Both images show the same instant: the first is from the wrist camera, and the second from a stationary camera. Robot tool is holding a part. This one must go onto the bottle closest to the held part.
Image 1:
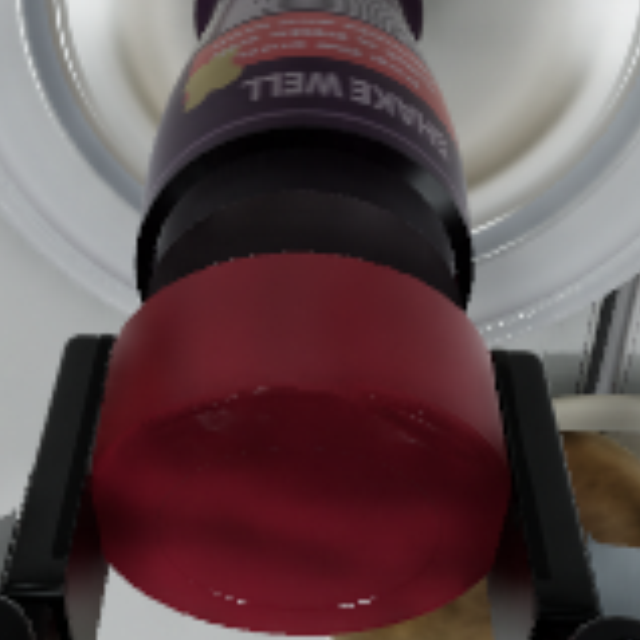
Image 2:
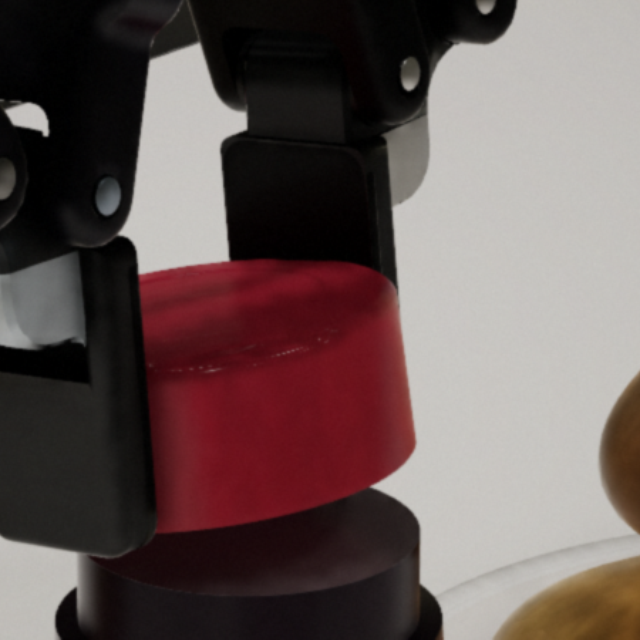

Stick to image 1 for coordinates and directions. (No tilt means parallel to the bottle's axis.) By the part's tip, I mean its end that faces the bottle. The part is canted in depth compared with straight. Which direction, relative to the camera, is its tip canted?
Toward the camera

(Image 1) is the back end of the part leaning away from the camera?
yes

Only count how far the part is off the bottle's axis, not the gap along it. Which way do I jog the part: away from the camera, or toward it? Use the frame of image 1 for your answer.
toward
